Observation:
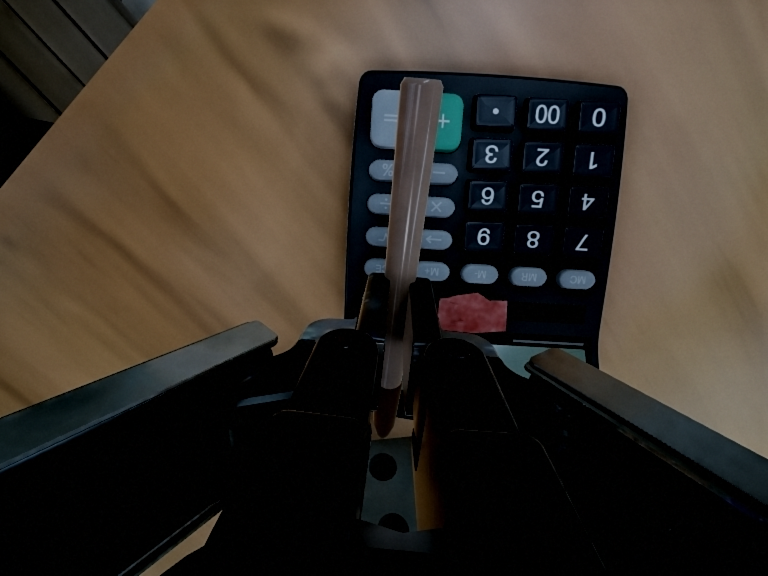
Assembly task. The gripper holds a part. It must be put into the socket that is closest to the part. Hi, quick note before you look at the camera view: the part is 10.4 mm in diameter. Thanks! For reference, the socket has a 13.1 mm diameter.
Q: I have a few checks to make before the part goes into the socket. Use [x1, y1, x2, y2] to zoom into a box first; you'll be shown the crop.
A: [310, 360, 450, 500]
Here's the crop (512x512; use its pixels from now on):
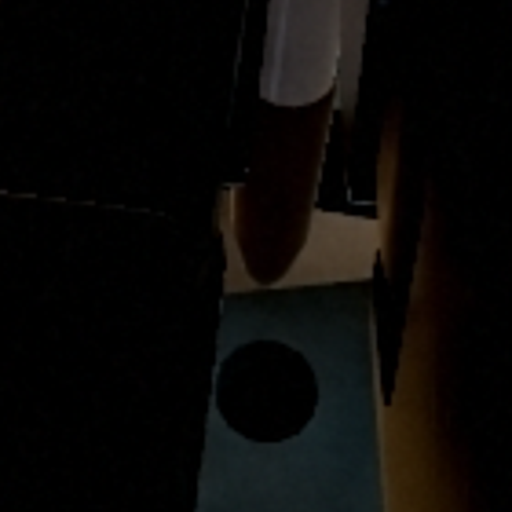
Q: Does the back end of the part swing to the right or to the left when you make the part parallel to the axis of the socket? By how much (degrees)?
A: 0°
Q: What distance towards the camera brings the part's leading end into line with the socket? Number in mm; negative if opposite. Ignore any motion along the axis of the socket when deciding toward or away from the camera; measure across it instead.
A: 0.0
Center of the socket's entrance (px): (266, 389)
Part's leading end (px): (264, 279)
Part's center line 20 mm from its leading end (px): (277, 163)
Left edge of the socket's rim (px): (214, 381)
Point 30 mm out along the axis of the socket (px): (286, 236)
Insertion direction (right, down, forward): [-0.08, 0.85, 0.52]
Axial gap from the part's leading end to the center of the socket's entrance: 21.7 mm
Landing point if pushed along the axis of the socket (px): (251, 386)
